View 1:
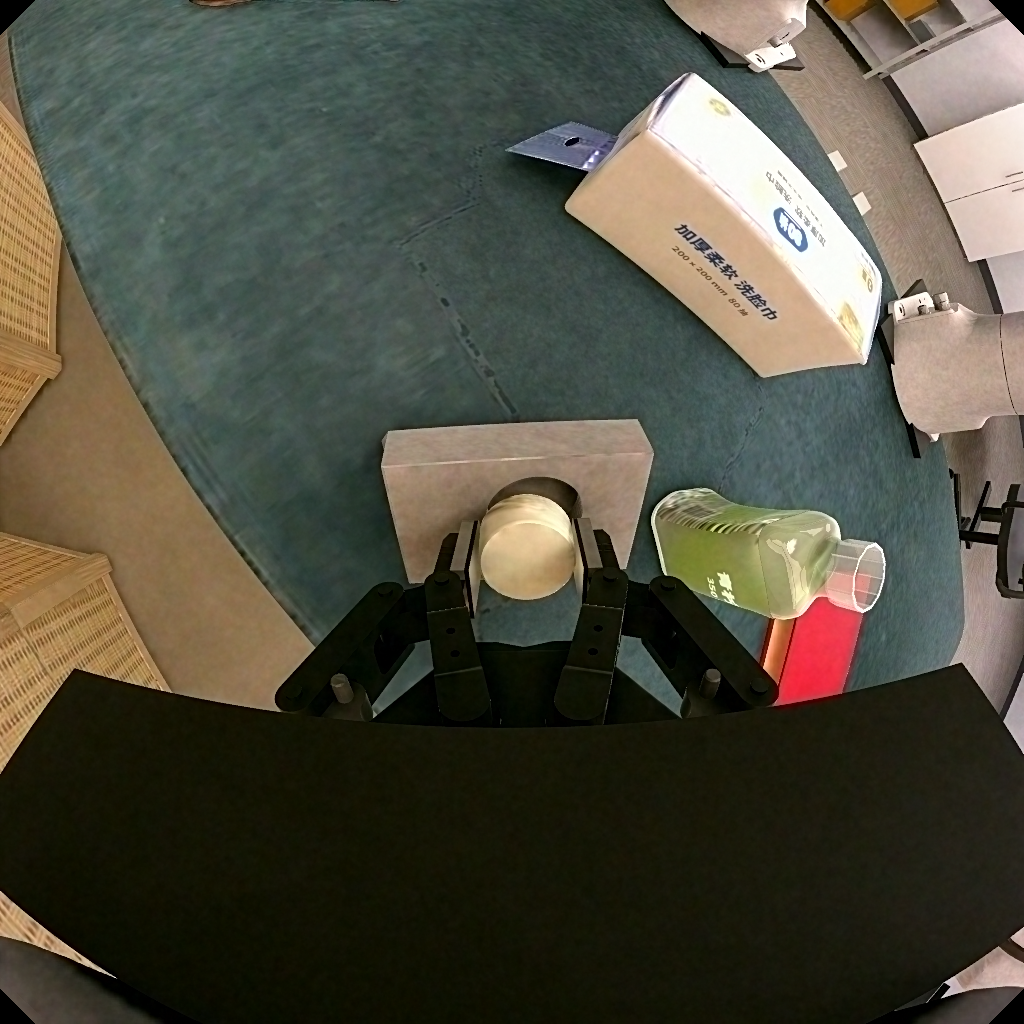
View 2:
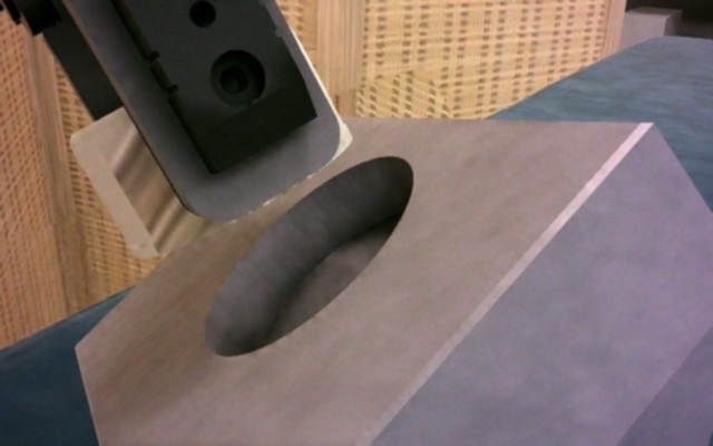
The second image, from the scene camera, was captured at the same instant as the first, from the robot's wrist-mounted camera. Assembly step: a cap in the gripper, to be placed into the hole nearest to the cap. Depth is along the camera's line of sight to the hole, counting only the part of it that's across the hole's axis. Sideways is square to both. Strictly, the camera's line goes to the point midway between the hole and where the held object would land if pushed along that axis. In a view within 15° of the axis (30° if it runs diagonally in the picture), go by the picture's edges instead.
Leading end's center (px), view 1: (525, 535)
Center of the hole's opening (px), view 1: (535, 514)
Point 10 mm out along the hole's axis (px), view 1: (537, 531)
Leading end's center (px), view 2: (243, 193)
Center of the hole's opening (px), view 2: (305, 249)
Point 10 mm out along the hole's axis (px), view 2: (262, 205)
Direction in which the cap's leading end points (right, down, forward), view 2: [0.45, 0.86, 0.24]
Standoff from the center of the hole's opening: 12.1 mm
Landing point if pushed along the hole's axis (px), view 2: (293, 245)
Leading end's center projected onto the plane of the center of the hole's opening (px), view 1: (523, 515)
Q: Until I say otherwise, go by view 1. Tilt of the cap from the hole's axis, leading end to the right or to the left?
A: Right
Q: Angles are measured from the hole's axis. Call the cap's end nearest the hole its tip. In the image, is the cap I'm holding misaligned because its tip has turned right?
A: Yes
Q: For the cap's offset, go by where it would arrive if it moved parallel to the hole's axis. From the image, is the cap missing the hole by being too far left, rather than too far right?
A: Yes
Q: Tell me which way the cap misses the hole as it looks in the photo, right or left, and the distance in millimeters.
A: Left, 5.2 millimeters
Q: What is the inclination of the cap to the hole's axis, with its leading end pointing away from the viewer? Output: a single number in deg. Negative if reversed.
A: 15
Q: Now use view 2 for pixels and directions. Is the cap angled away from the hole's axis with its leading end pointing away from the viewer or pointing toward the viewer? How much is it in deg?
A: Toward, 6 degrees
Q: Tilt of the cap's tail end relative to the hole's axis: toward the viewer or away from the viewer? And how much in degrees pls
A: Away, 6 degrees
